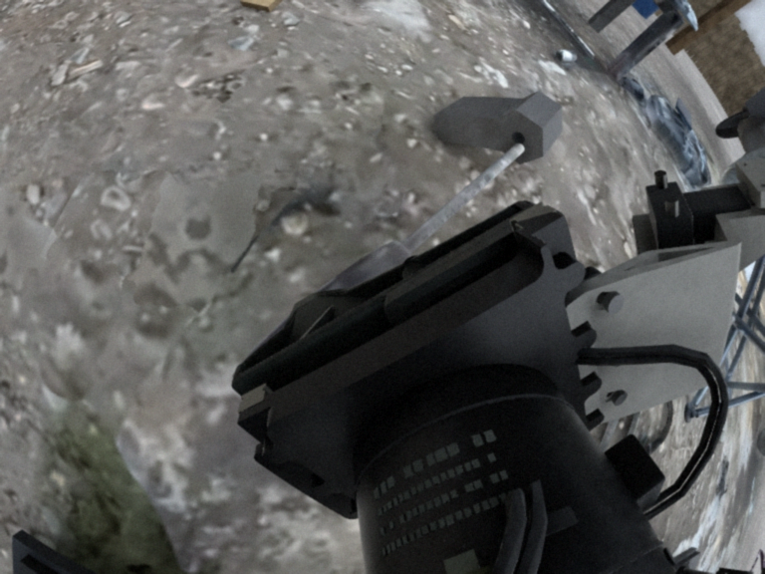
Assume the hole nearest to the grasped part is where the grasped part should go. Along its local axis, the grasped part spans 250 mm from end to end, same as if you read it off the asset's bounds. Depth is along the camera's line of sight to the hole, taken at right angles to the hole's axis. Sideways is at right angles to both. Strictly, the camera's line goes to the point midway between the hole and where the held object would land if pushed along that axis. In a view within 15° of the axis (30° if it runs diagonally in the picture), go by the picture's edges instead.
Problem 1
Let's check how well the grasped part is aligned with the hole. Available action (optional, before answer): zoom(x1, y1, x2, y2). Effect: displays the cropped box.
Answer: zoom(470, 100, 570, 200)
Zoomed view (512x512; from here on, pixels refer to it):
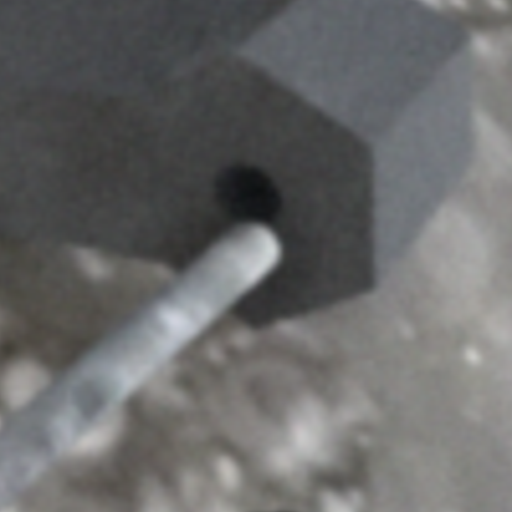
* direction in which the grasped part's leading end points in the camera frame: [0.70, -0.64, 0.32]
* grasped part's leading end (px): (255, 245)
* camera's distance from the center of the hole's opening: 28.7 cm
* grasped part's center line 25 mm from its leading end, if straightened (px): (193, 313)

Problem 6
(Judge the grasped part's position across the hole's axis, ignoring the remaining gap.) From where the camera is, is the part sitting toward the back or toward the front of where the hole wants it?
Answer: back
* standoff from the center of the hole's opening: 4.3 mm
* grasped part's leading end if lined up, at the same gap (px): (236, 206)
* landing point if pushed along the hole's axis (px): (265, 234)

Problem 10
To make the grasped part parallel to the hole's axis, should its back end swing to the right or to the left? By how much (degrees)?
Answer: 4° right

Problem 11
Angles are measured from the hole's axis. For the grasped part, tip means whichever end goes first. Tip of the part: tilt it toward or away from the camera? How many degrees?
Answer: Away, 6°
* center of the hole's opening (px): (246, 196)
